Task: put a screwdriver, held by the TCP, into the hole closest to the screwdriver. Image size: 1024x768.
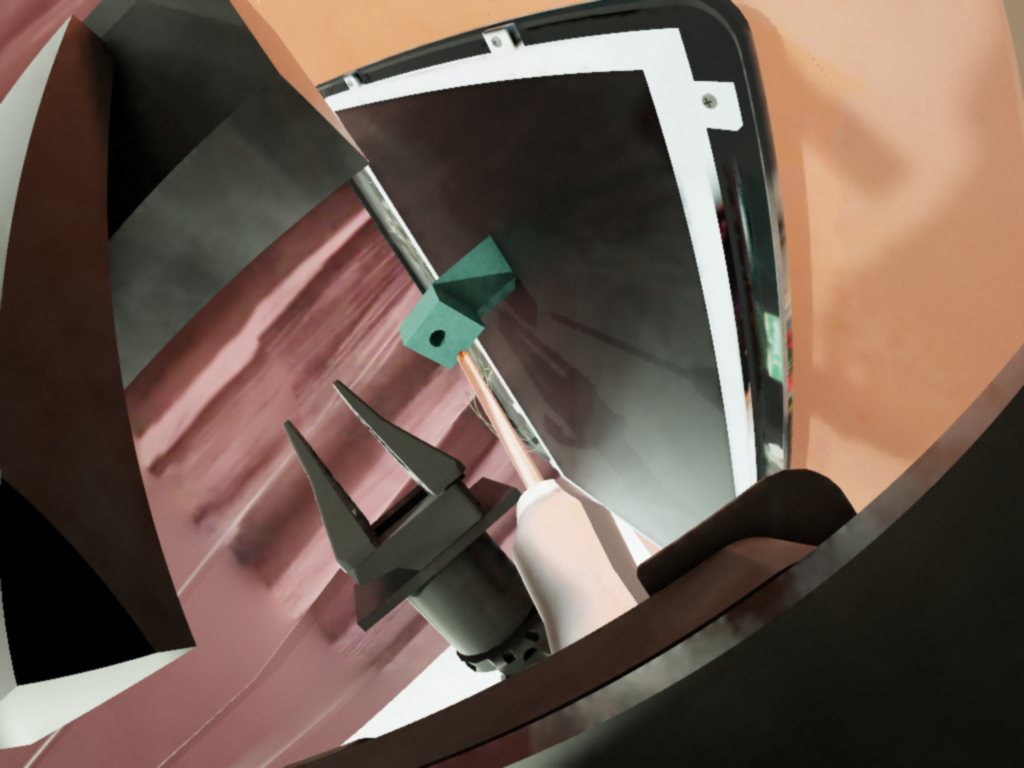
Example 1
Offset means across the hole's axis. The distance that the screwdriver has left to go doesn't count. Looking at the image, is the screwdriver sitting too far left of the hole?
No
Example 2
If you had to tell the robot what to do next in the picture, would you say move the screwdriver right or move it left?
I'd say move it left.
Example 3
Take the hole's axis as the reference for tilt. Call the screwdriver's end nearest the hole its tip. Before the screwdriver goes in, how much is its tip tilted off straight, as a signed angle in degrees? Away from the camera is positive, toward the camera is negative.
+7°
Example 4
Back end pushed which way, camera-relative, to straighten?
Away from the camera.
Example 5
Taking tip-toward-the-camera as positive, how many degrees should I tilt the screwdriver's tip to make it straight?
7 degrees
